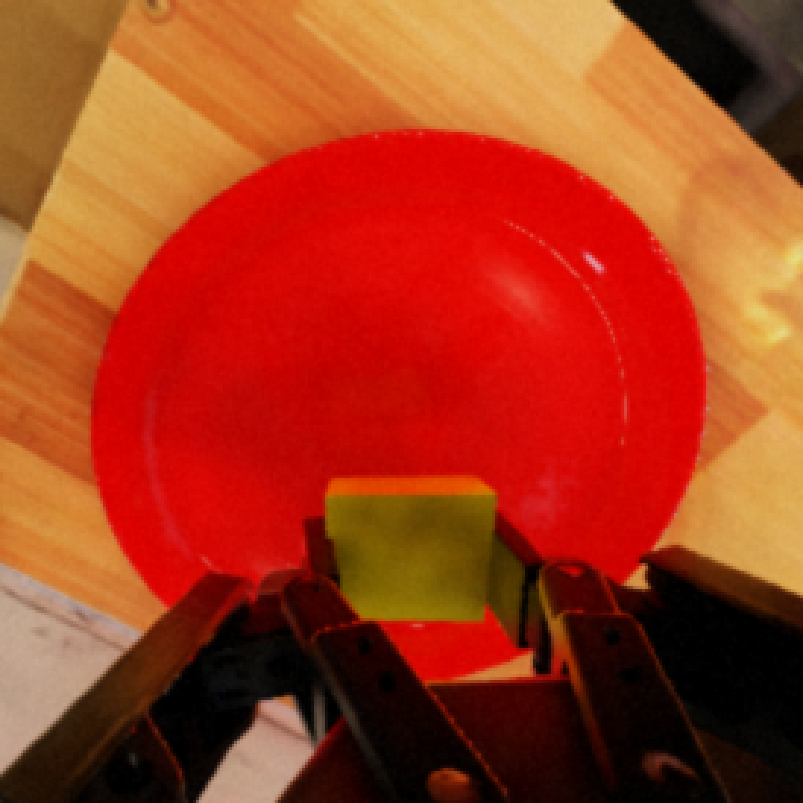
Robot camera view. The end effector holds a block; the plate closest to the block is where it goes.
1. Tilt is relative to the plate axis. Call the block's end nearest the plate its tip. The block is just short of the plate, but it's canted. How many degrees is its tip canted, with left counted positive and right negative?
-5°
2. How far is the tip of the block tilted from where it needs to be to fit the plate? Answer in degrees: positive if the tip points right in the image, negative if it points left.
+5°
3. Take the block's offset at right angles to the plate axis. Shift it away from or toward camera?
Toward
